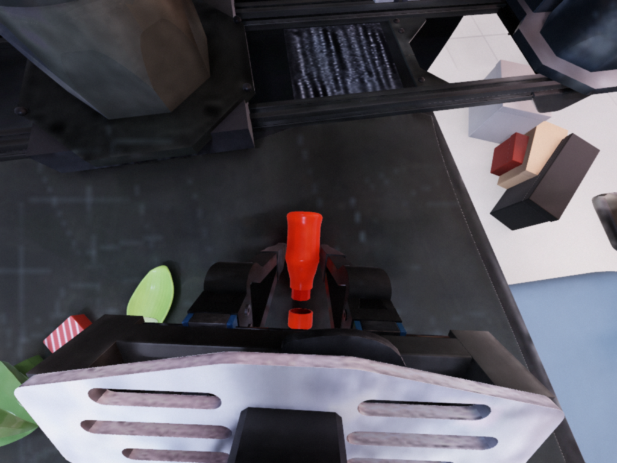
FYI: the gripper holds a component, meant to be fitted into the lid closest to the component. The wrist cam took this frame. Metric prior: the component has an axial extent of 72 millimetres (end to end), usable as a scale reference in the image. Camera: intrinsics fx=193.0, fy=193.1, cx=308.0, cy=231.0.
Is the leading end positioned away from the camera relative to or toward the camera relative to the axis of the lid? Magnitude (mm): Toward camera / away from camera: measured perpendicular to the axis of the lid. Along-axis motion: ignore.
Hard to tell from this view: somewhere between 10.0 mm toward and 4.0 mm away. I'd look again from closer, or from another side.
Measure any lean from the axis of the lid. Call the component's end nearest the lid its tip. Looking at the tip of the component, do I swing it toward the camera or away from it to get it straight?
Toward
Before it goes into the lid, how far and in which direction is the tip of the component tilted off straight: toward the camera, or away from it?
7.4° away from the camera
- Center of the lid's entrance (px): x=300, y=311
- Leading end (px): x=300, y=297
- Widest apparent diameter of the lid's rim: 20 px
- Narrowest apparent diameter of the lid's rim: 5 px
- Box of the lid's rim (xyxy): [290, 308, 311, 314]
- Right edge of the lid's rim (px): x=311, y=311
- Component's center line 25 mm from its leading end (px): x=302, y=268
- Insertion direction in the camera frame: [-0.05, 0.99, -0.15]
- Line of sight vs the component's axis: 71.9 degrees
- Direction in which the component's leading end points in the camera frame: [-0.05, 1.00, -0.02]
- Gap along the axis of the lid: 10.9 mm
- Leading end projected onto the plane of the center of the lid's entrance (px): x=299, y=311
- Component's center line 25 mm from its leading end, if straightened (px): x=302, y=267
